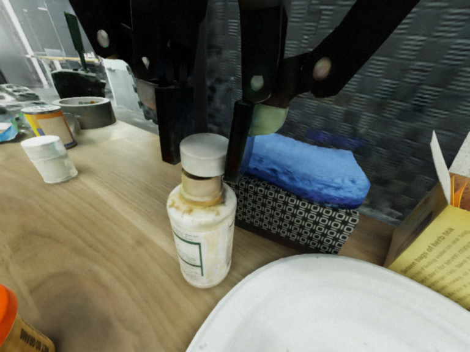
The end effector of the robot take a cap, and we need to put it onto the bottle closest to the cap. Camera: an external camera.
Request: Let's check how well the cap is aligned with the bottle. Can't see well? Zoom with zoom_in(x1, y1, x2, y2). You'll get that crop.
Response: zoom_in(130, 110, 230, 210)
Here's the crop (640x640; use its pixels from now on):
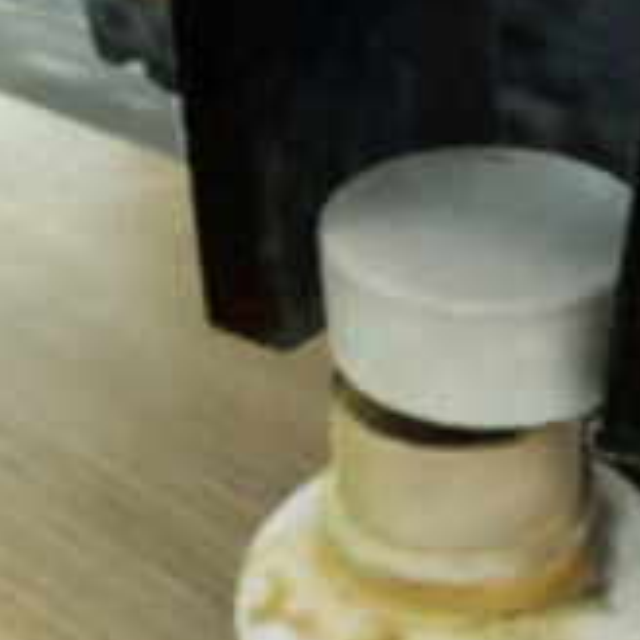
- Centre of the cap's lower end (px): (495, 331)
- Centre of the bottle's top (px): (455, 382)
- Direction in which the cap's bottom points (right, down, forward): [-0.09, 0.78, 0.62]
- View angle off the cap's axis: 56.1 deg
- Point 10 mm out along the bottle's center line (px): (449, 278)
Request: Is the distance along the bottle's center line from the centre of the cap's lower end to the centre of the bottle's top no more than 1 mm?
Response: No
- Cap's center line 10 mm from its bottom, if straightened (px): (492, 223)
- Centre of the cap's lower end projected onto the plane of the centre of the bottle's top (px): (496, 374)
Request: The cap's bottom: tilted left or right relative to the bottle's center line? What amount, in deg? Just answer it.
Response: Left, 0.7 deg
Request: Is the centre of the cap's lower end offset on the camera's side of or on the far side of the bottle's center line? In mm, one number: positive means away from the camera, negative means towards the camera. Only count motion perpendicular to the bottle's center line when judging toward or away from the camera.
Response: 1
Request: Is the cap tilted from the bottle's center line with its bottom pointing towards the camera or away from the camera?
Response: Away
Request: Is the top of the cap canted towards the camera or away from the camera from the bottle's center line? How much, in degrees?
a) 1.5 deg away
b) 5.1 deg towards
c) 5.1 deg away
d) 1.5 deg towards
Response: b
